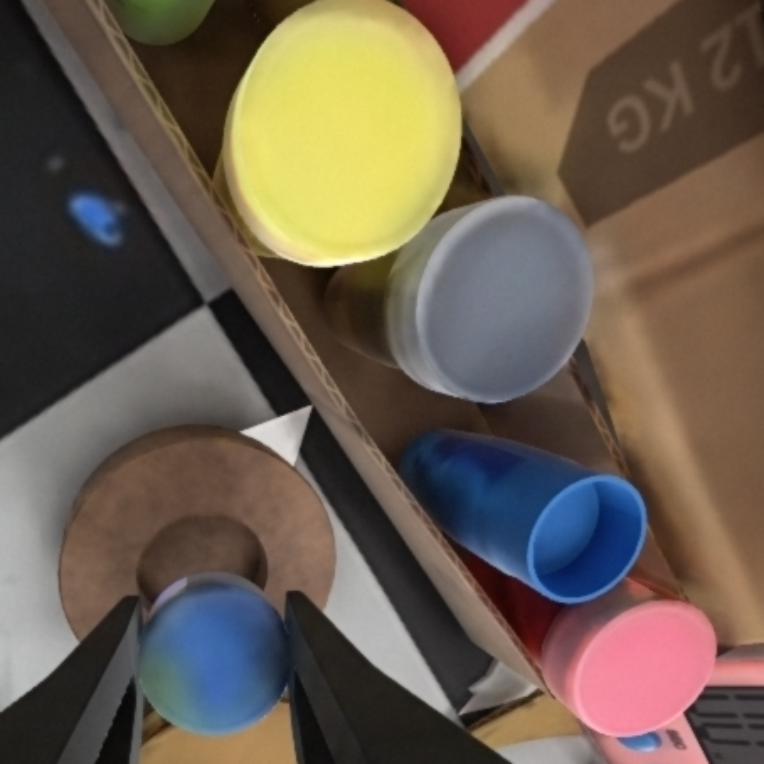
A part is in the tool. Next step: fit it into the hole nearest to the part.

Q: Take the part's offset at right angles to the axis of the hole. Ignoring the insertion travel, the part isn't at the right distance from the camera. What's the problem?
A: It's too far from the camera.
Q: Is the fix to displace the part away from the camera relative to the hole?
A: No
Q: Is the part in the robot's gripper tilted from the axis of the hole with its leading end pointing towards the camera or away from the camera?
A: Away
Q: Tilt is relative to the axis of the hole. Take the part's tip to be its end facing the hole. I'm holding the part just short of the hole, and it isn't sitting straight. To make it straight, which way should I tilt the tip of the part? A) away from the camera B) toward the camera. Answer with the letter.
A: B
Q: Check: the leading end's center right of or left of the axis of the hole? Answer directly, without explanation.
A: Left
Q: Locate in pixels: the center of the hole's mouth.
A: [203, 575]
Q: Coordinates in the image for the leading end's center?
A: [213, 641]
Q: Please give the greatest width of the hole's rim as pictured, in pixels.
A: 134
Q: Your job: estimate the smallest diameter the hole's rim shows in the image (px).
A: 120
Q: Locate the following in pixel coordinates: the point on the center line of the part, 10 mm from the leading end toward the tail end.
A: [215, 657]
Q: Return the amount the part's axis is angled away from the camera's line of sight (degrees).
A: 17
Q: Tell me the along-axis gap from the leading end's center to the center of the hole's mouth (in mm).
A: 14.0
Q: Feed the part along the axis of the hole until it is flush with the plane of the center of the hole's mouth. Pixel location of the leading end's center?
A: [203, 608]
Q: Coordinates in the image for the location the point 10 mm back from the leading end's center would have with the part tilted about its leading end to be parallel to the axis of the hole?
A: [221, 669]
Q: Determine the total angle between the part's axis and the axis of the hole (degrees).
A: 16
